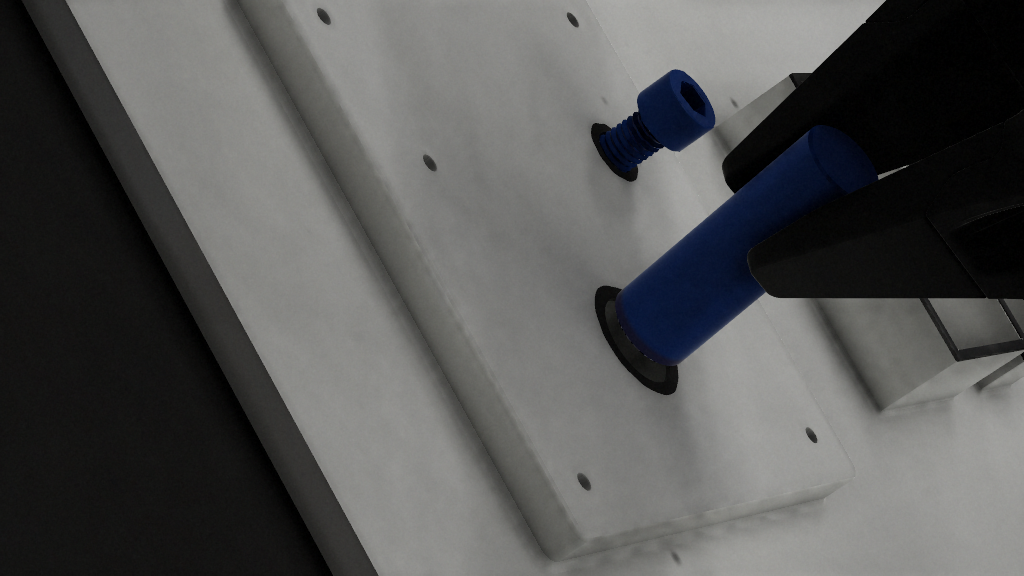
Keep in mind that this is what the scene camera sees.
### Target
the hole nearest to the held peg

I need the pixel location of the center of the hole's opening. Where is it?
x=637, y=340

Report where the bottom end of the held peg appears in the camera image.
x=648, y=328

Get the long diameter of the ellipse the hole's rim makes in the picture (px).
98 px

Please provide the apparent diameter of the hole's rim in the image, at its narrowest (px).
40 px

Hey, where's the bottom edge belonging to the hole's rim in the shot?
x=665, y=381

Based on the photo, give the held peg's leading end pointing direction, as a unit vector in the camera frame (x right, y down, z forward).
[-0.63, 0.56, 0.53]

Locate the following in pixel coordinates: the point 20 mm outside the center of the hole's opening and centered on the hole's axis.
x=725, y=280

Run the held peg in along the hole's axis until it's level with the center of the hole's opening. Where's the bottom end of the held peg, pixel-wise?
x=631, y=340

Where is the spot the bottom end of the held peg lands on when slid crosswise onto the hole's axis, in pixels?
x=654, y=328

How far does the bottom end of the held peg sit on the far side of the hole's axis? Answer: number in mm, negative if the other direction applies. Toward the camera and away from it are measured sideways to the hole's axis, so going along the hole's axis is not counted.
-2.2

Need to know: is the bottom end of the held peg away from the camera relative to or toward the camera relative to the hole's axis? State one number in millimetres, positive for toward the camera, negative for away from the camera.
2.2

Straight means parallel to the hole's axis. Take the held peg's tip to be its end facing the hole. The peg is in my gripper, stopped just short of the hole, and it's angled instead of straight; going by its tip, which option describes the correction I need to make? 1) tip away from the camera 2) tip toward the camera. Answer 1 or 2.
2

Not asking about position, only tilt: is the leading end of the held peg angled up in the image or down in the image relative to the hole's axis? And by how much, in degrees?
down, 5 degrees
